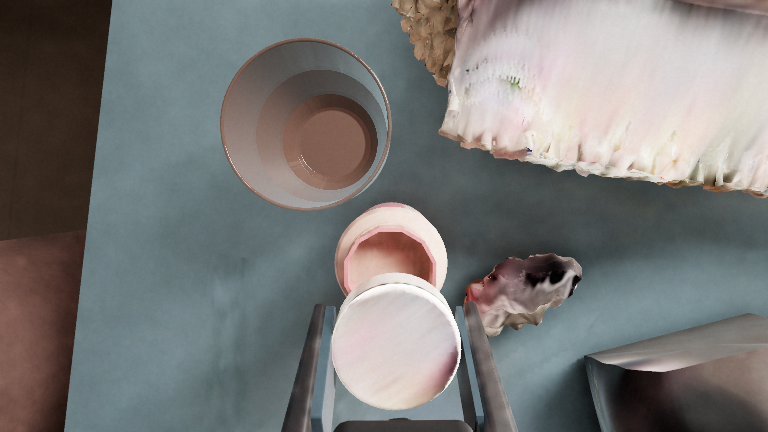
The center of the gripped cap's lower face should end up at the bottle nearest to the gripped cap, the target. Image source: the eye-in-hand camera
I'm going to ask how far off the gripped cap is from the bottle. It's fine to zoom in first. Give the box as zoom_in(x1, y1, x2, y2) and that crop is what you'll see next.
zoom_in(210, 132, 510, 432)
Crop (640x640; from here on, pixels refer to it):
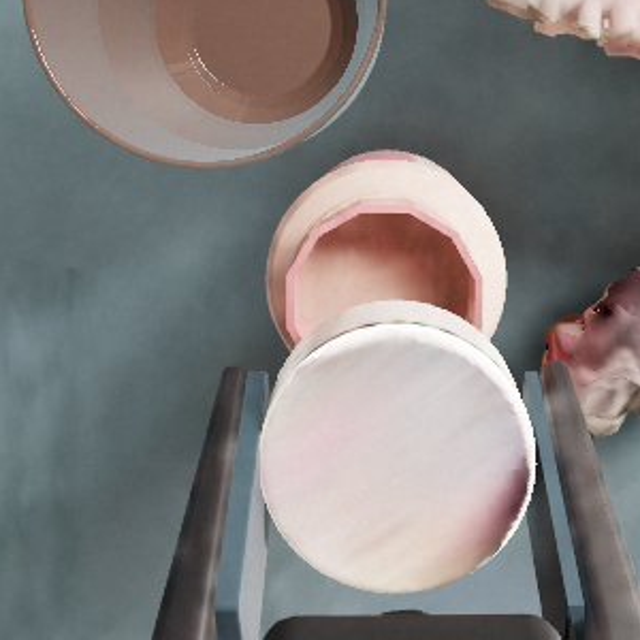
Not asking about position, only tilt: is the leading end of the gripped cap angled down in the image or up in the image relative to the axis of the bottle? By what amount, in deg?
4° up
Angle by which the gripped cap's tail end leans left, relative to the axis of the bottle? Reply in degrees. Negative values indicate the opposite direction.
-1
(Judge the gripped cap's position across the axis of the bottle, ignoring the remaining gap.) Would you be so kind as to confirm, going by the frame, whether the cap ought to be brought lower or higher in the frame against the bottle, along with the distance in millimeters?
Higher, 17.4 mm
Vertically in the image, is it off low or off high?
Low
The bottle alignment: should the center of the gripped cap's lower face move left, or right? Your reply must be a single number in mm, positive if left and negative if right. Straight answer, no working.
1.8
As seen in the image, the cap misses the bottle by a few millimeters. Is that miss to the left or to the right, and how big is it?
To the right, 1.8 mm
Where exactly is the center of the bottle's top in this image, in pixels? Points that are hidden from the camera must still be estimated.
[384, 302]
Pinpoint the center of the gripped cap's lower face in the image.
[394, 419]
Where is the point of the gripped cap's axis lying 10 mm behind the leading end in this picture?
[396, 442]
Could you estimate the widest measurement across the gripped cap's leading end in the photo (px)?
249
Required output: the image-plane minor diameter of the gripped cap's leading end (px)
238
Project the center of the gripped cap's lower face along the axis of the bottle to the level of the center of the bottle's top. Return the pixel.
[395, 401]
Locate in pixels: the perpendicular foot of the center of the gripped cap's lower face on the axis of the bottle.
[384, 314]
